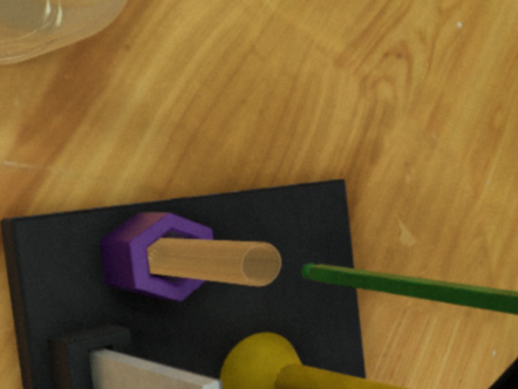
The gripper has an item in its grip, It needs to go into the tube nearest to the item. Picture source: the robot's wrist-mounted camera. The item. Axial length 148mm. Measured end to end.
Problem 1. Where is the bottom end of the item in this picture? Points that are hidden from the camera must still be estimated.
[305, 270]

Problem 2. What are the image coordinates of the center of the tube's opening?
[261, 264]

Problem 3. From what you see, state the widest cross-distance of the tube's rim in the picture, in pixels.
38

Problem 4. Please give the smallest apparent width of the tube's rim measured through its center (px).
35

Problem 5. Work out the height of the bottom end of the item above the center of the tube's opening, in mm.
7

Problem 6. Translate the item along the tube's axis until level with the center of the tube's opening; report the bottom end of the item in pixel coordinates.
[292, 269]

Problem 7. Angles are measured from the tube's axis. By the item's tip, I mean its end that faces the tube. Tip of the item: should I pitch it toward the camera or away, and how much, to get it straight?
Toward, 3°

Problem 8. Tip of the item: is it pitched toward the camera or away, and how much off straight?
Away, 3°

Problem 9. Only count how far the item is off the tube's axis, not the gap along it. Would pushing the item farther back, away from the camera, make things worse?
Yes

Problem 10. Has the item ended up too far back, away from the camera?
Yes

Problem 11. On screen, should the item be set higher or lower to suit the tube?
higher

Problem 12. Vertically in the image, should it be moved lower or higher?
Higher
